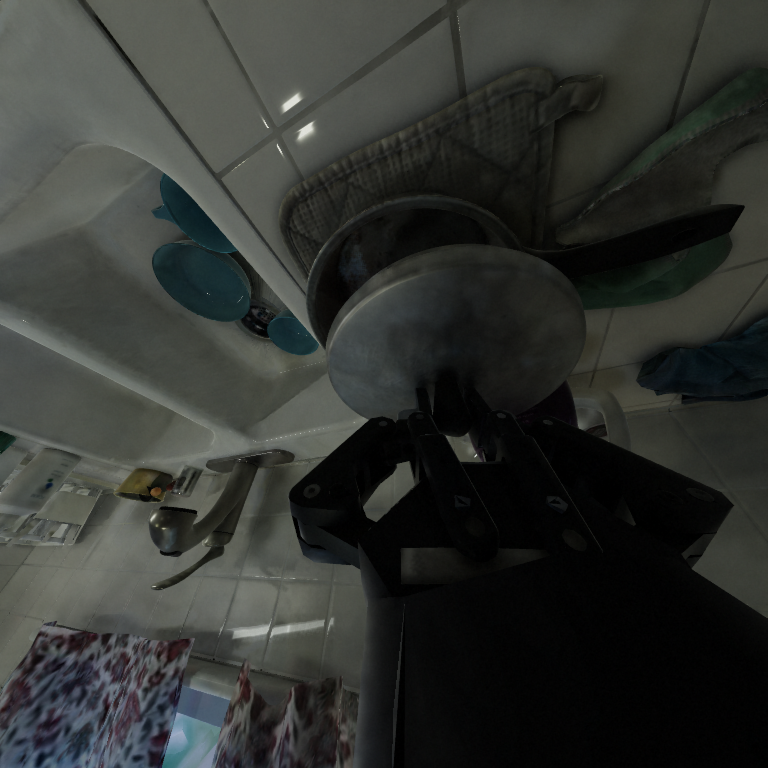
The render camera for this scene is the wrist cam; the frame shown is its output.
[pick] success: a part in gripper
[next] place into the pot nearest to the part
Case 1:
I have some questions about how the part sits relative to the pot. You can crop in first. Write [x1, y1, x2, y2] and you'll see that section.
[240, 130, 670, 560]
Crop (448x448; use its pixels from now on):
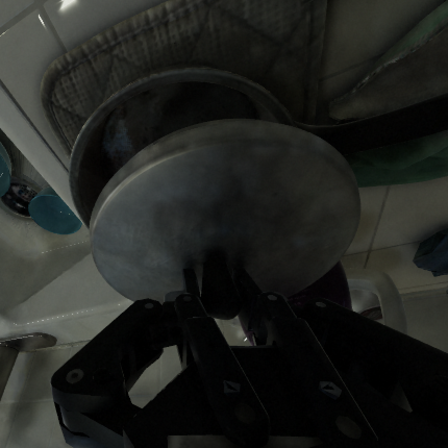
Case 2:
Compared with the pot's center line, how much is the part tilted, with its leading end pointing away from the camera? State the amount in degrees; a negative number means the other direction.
-1
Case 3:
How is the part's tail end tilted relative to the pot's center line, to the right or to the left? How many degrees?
1 degree right
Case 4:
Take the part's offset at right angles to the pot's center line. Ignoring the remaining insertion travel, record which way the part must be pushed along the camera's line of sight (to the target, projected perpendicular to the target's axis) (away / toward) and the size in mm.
Toward, 6.4 mm
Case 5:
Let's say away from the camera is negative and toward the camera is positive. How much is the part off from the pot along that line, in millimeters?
-6.4 mm
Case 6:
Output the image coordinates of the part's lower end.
(210, 233)
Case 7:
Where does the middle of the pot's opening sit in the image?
(182, 200)
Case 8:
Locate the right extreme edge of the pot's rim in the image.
(295, 184)
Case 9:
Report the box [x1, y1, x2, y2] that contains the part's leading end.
[100, 118, 335, 291]
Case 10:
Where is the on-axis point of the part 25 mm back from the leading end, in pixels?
(215, 262)
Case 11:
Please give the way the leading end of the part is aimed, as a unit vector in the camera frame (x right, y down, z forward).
[0.02, -0.79, 0.61]
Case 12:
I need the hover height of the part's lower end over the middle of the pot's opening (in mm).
31.4
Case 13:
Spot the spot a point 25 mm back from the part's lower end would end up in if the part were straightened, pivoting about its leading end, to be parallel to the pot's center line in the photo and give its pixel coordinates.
(214, 262)
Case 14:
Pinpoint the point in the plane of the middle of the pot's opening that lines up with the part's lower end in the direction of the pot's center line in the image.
(206, 203)
